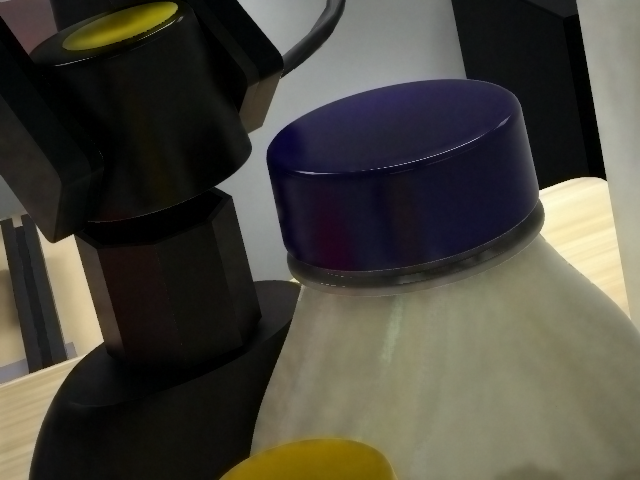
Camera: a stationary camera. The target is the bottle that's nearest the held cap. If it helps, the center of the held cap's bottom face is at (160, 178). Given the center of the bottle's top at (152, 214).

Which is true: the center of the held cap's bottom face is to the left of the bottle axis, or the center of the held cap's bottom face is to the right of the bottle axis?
right

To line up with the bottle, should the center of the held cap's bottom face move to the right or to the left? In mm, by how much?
left, 2.7 mm

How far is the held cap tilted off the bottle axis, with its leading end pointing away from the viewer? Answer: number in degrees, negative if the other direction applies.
-1

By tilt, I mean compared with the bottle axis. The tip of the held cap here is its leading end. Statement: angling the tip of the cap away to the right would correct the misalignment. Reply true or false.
false

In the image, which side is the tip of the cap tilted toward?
Right
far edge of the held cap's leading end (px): (152, 150)
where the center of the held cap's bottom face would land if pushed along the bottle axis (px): (167, 204)
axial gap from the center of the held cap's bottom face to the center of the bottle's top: 4.7 mm

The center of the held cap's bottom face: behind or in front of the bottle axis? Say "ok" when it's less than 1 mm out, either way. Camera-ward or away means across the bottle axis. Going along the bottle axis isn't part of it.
behind
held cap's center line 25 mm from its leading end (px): (108, 38)
